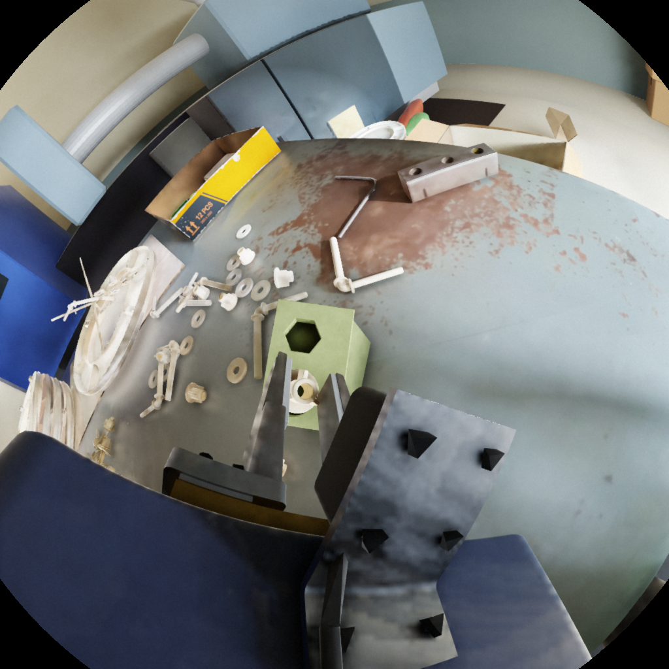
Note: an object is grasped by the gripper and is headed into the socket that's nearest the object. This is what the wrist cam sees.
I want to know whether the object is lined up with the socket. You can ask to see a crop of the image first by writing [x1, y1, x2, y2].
[240, 350, 340, 450]
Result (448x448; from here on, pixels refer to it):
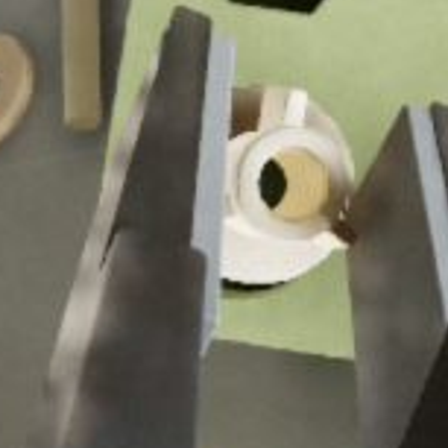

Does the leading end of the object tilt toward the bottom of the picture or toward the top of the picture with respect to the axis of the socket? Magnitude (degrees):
1 degree down

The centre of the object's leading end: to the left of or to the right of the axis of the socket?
right

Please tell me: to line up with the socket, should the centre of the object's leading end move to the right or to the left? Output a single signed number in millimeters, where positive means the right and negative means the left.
-4.8

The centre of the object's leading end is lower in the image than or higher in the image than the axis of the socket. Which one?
higher

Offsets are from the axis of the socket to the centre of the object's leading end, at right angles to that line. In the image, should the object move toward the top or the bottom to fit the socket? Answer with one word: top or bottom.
bottom

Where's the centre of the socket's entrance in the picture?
(237,211)

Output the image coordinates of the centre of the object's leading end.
(255,184)

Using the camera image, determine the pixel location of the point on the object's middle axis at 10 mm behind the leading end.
(274,184)

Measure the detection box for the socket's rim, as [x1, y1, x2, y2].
[149, 122, 326, 299]

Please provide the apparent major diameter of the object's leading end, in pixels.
196

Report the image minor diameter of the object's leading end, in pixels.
191

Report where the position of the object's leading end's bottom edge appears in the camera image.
(255,282)

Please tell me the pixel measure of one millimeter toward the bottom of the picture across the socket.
7.1

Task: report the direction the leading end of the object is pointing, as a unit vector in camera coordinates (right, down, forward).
[-0.34, 0.19, 0.92]

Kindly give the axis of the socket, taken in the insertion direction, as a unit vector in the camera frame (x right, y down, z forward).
[-0.04, 0.18, 0.98]

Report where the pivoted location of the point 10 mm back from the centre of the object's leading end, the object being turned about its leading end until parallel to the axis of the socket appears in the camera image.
(247,185)

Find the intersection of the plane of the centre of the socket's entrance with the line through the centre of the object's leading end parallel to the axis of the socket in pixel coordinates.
(271,181)
